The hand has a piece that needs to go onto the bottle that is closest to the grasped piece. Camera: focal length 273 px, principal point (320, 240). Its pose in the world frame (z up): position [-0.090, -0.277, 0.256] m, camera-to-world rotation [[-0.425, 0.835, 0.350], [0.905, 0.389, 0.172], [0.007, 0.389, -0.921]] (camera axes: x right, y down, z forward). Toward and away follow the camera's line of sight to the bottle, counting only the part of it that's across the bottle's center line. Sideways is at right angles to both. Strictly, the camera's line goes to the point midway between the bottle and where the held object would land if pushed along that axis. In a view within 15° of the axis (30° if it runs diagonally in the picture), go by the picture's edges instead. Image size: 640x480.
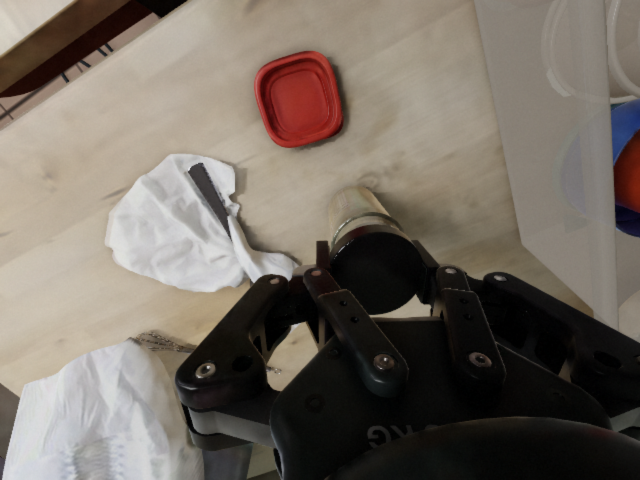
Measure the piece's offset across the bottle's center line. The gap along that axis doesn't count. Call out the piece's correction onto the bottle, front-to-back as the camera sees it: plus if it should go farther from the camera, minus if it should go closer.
+4.6 mm
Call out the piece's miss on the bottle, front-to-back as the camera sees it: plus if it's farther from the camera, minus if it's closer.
-4.6 mm
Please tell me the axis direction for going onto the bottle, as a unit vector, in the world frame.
[0.00, 0.00, -1.00]
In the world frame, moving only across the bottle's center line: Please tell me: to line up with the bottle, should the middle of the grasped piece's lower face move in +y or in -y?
+y
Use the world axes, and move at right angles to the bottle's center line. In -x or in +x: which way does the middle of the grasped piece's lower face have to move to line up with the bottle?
+x
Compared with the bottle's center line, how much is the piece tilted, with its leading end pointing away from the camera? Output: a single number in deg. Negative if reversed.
-1
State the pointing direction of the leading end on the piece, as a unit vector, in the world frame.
[-0.01, 0.00, -1.00]
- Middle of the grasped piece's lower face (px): (372, 266)
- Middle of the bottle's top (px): (371, 255)
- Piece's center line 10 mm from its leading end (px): (375, 275)
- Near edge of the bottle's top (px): (359, 224)
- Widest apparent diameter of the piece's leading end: 91 px
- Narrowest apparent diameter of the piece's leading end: 78 px
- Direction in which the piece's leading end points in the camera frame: [-0.01, -0.40, 0.92]
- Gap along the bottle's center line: 20.4 mm
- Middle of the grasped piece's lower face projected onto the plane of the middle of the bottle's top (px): (366, 250)
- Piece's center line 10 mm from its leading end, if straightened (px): (375, 275)
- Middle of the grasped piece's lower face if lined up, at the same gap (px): (378, 271)
